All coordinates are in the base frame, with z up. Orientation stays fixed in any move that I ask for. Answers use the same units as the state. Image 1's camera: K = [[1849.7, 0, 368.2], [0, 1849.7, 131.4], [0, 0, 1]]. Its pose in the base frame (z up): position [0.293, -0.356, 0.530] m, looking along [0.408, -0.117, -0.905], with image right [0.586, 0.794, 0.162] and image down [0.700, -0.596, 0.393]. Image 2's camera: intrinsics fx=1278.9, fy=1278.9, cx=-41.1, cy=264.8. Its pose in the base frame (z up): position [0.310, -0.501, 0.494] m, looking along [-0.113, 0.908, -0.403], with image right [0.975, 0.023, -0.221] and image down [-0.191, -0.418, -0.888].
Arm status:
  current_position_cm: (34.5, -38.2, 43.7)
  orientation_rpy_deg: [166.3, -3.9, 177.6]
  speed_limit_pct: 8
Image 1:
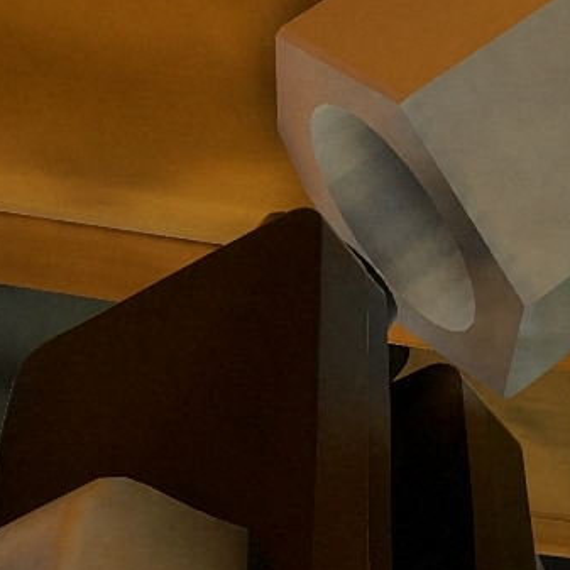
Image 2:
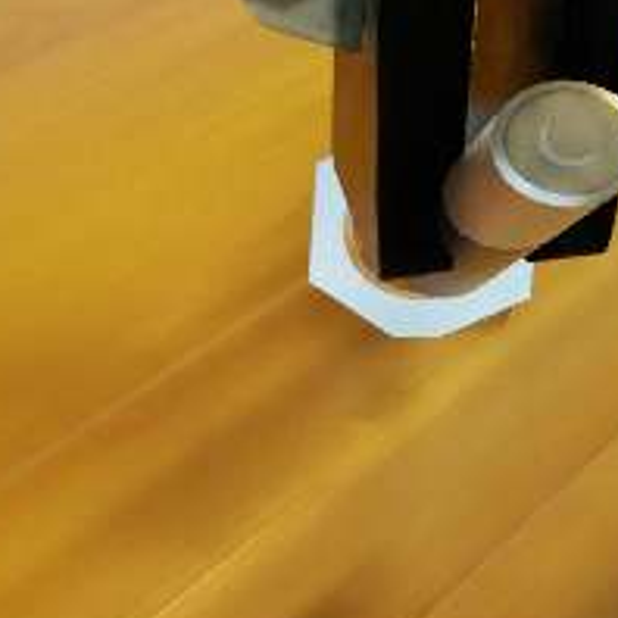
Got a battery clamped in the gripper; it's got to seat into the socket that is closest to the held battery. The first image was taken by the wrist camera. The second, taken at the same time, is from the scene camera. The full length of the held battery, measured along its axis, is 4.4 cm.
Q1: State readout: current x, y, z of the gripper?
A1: (34.5, -38.2, 43.7)
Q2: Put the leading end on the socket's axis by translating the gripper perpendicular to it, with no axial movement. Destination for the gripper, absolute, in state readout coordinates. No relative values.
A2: (34.3, -38.1, 43.9)
